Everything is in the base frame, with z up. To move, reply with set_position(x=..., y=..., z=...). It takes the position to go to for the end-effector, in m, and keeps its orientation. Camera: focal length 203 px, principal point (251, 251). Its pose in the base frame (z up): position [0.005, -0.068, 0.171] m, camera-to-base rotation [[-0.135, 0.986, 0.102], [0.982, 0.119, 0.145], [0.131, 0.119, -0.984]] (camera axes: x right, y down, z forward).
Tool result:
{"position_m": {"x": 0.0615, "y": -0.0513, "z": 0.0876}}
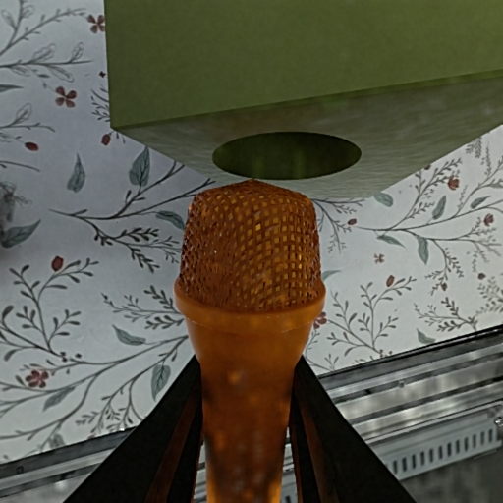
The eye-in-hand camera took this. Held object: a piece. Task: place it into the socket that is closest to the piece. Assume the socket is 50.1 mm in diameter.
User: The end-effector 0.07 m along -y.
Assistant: set_position(x=0.0615, y=-0.1213, z=0.0876)

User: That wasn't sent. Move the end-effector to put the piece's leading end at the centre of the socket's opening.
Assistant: set_position(x=0.0524, y=-0.0404, z=0.0780)
